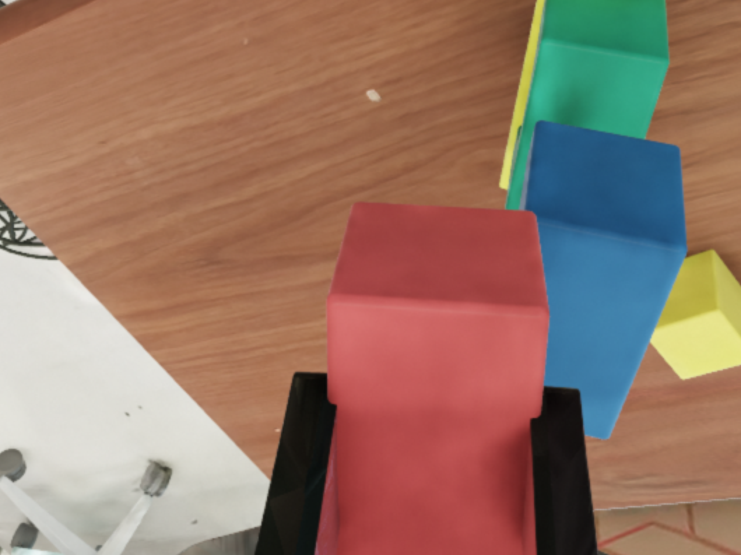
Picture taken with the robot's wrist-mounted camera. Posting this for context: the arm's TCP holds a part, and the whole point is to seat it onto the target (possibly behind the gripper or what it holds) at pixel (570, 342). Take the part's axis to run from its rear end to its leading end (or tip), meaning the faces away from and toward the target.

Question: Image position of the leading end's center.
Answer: (437, 360)
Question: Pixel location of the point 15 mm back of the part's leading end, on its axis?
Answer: (433, 418)
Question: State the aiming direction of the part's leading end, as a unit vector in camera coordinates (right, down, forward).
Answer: [0.11, -0.37, 0.92]
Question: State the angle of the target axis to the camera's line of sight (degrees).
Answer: 51
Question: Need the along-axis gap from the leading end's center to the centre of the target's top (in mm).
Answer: 20.9
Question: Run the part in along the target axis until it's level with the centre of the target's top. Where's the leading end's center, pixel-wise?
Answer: (454, 270)
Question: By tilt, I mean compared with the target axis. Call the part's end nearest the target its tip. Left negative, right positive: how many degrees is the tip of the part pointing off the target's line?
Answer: -6°
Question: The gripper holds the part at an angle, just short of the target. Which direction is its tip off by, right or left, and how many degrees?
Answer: Left, 6 degrees
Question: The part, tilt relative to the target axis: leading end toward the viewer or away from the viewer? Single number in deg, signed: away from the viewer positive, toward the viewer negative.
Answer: +17
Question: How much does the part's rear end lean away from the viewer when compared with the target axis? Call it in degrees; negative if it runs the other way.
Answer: -17
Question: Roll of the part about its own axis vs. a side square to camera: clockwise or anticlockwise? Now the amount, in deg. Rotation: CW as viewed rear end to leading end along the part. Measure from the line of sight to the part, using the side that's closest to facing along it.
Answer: 1° anticlockwise
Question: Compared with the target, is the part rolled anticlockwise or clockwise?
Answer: Anticlockwise
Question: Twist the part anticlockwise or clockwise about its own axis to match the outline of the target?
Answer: Clockwise
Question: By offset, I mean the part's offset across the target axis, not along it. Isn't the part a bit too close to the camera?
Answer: Yes
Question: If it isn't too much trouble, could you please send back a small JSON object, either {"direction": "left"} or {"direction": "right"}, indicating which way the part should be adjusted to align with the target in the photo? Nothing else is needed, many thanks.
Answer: {"direction": "right"}
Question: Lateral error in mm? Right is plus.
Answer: -23.3 mm
